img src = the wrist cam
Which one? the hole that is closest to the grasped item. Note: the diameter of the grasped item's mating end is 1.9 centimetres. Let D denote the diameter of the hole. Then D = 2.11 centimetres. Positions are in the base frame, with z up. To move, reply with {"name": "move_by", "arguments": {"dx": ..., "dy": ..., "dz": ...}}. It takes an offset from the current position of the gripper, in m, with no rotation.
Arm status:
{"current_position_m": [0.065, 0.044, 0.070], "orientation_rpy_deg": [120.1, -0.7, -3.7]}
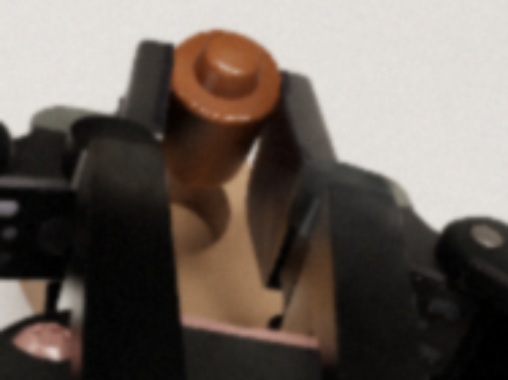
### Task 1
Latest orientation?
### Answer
[120.1, -0.7, -3.7]
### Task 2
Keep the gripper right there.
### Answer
{"name": "move_by", "arguments": {"dx": 0.000, "dy": 0.000, "dz": 0.000}}
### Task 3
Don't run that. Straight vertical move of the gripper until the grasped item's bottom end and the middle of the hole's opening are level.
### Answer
{"name": "move_by", "arguments": {"dx": 0.000, "dy": 0.000, "dz": -0.023}}
